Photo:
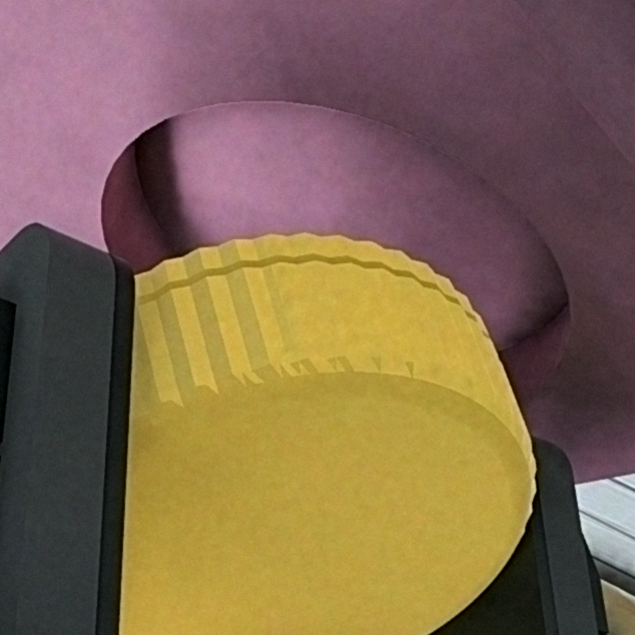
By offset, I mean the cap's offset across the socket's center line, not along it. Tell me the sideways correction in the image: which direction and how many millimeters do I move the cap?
Right, 1.2 mm
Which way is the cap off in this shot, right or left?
It's off to the left.
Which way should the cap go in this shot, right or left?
It should go right.
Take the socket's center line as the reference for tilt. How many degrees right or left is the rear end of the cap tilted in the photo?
26.0° right.
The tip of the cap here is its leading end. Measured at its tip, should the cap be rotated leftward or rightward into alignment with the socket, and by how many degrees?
Rightward, 26.0°
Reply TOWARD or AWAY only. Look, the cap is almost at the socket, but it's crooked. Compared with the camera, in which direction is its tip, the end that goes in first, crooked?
AWAY
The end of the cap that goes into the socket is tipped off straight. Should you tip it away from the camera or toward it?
toward
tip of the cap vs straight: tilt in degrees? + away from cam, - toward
+18.6°
